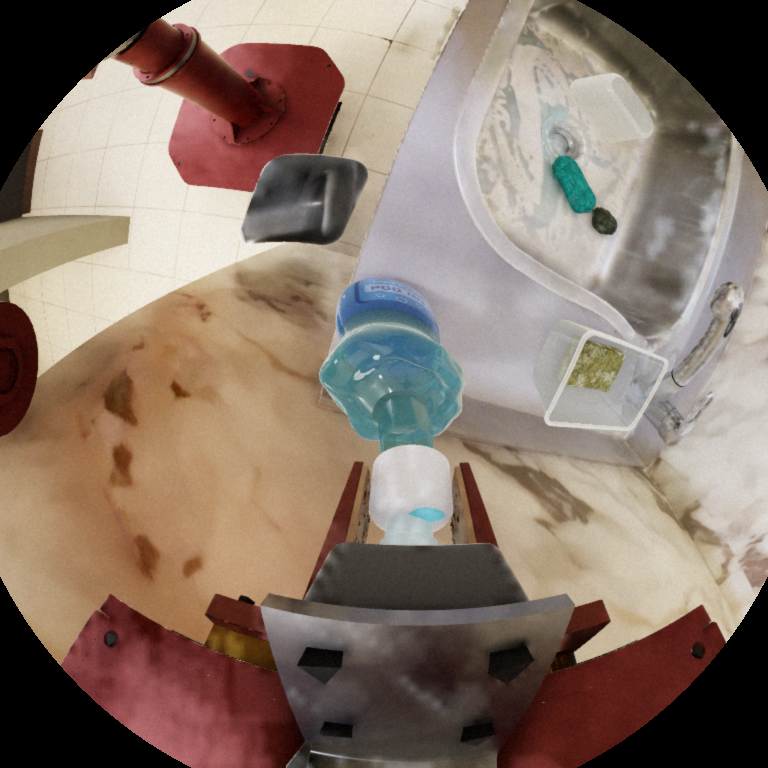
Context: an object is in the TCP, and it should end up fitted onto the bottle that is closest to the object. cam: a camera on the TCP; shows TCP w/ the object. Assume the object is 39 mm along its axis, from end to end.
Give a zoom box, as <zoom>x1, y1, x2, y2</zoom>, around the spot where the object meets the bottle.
<zoom>320, 380, 530, 590</zoom>
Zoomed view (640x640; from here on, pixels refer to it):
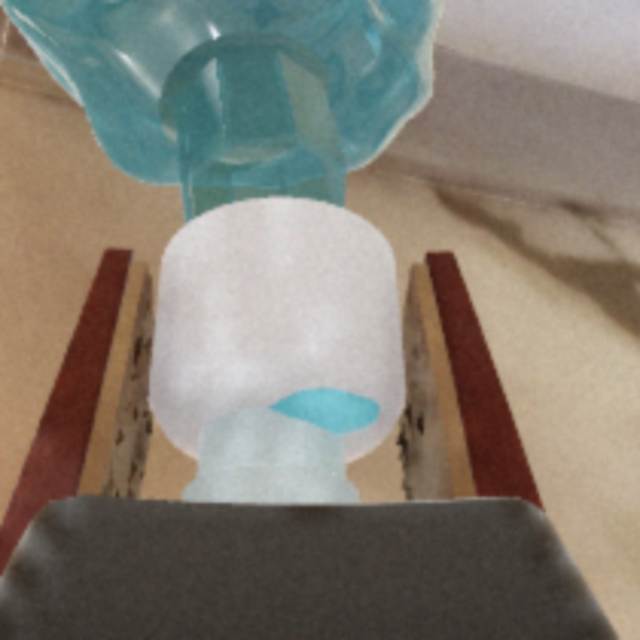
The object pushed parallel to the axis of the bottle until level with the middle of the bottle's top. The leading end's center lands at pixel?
(264, 197)
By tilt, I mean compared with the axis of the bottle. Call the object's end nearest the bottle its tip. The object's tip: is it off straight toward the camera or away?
Toward, by 3°.
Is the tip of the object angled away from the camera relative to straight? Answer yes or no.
no
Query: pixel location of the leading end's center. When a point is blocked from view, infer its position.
(278, 275)
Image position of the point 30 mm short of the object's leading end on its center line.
(275, 480)
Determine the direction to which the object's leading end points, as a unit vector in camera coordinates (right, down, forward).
[0.06, -0.59, 0.81]
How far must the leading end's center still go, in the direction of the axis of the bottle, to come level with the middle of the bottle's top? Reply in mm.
15.1 mm
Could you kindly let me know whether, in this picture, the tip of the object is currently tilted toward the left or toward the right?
The tip is tilted toward the right.
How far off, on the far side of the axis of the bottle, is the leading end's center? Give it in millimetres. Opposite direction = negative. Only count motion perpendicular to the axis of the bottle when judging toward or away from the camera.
-0.5
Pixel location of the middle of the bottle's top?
(264, 199)
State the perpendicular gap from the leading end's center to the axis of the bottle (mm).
0.5 mm
